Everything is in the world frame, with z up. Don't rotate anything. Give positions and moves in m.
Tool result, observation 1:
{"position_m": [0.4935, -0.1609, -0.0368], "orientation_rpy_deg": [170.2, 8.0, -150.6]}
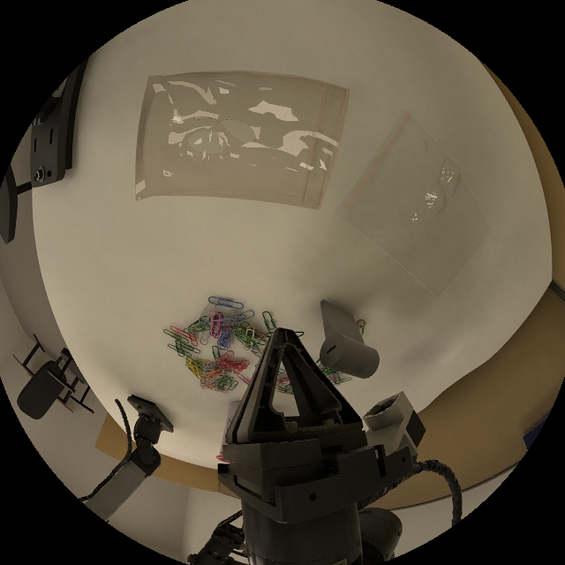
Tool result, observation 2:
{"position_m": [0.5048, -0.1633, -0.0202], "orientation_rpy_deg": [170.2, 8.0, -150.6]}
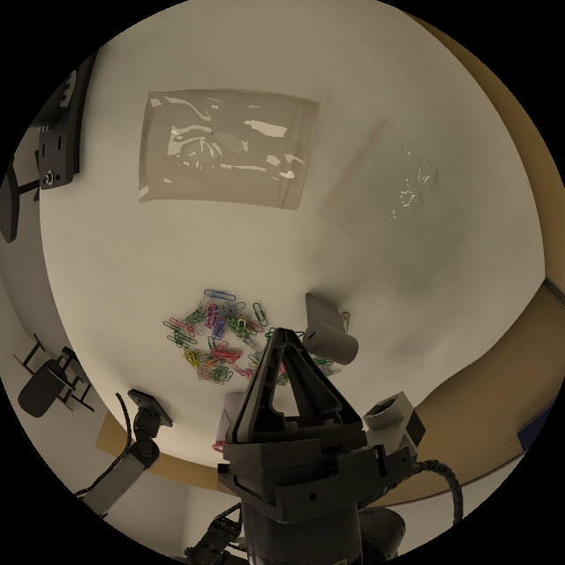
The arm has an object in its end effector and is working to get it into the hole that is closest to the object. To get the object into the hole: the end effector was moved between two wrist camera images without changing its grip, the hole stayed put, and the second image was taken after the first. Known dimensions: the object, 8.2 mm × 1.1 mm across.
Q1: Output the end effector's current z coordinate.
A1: -0.0202
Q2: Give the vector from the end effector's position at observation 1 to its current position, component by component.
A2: [0.0113, -0.0024, 0.0166]
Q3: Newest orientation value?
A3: [170.2, 8.0, -150.6]
